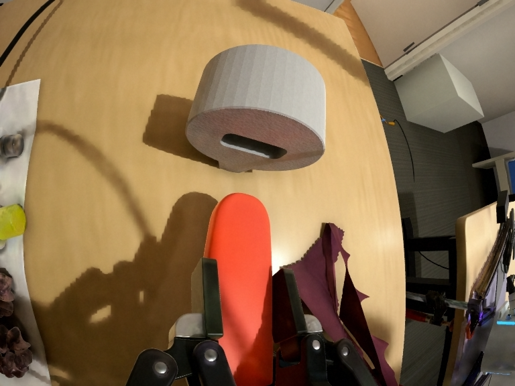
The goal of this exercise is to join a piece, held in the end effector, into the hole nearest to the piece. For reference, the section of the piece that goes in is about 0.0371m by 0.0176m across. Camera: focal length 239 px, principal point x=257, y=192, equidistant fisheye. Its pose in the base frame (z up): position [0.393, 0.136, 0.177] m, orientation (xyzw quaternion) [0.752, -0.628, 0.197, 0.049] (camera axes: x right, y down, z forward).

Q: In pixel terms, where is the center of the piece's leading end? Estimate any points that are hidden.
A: x=241, y=197
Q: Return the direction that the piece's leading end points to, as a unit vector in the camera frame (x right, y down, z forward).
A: [0.03, -0.89, 0.45]
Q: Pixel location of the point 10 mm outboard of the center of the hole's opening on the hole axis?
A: x=251, y=163
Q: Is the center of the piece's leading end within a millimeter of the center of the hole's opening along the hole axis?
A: No
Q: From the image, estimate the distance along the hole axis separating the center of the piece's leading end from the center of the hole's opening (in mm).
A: 27 mm
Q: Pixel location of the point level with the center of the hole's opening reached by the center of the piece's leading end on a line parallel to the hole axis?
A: x=248, y=157
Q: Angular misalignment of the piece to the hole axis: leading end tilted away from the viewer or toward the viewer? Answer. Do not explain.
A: Away
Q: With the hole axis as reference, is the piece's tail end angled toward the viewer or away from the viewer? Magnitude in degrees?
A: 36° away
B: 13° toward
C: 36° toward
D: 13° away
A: B
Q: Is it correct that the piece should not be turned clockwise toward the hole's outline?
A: Yes
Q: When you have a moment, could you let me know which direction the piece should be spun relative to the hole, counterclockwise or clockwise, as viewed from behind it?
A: Counterclockwise
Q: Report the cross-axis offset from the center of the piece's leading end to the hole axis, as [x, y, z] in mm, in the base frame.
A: [0.0, 2.6, 17.5]
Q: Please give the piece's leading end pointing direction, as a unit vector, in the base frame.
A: [0.97, 0.01, -0.24]
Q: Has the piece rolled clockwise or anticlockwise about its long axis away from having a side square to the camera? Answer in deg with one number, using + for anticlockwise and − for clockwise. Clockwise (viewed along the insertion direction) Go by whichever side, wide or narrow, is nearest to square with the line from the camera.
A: -24
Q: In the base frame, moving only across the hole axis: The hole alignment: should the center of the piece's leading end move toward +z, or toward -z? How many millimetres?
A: +z, 17 mm
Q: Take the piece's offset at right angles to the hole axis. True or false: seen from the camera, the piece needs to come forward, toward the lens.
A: True
